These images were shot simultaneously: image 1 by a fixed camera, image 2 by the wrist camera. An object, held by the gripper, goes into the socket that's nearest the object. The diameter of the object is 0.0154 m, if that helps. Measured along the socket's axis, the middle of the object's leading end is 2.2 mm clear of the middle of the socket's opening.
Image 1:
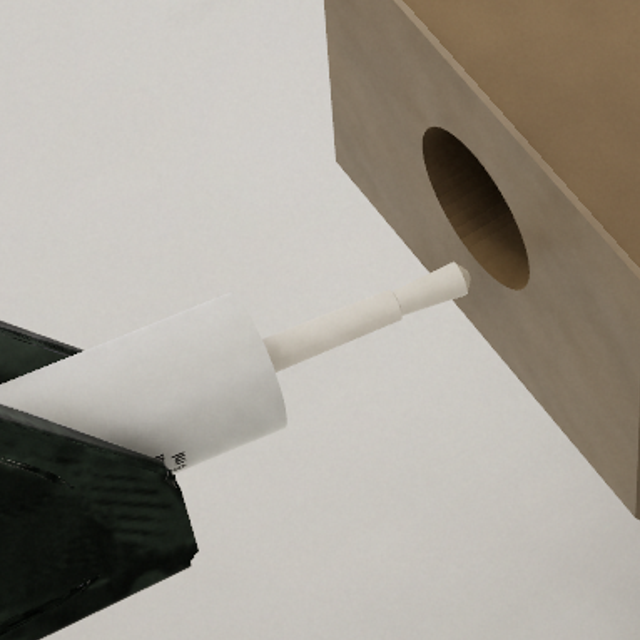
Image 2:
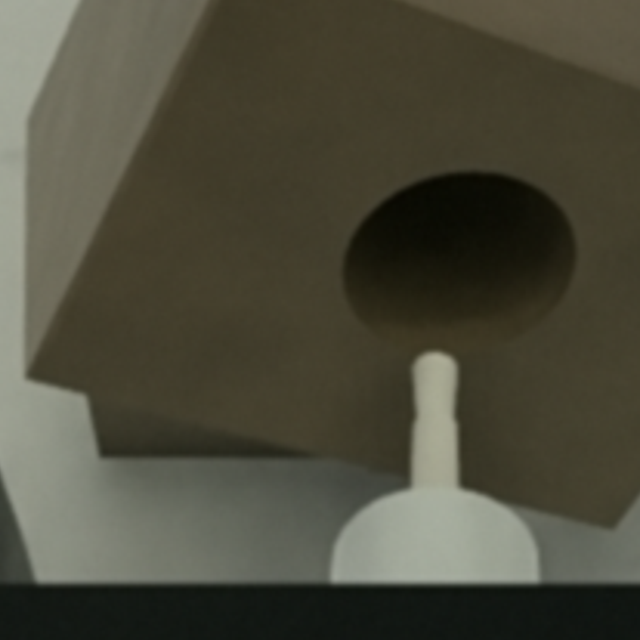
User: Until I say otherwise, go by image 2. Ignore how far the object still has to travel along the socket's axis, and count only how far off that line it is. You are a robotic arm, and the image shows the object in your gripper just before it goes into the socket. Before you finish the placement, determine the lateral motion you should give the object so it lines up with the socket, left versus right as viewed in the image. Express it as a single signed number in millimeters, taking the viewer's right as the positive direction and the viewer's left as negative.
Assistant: +3.8 mm

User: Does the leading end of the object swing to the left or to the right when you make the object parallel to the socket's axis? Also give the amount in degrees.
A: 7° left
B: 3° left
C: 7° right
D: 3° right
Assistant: A

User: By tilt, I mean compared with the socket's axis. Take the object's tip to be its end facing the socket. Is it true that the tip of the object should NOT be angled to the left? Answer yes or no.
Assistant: no

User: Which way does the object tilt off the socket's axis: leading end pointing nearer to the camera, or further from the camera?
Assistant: Further

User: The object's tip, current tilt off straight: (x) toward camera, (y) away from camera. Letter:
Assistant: y

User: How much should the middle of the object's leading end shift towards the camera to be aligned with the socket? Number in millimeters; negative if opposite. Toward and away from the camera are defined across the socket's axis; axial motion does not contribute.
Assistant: 7.9

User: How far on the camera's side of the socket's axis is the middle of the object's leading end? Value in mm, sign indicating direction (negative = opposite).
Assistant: -7.9
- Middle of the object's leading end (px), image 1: (468, 274)
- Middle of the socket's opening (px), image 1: (475, 208)
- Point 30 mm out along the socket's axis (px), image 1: (236, 348)
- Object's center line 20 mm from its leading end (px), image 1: (298, 344)
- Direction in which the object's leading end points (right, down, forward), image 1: [0.91, -0.35, 0.22]
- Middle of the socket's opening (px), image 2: (460, 266)
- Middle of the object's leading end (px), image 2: (434, 362)
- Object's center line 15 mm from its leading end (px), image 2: (435, 478)
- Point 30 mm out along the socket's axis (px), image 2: (521, 529)
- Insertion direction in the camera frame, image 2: [-0.17, -0.67, 0.72]
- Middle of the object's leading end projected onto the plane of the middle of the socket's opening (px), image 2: (431, 345)
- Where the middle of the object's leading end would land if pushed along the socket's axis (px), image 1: (485, 264)

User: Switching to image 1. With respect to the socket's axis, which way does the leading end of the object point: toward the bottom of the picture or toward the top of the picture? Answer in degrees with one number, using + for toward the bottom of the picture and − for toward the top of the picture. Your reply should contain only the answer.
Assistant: 8

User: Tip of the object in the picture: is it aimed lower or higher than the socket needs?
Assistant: lower
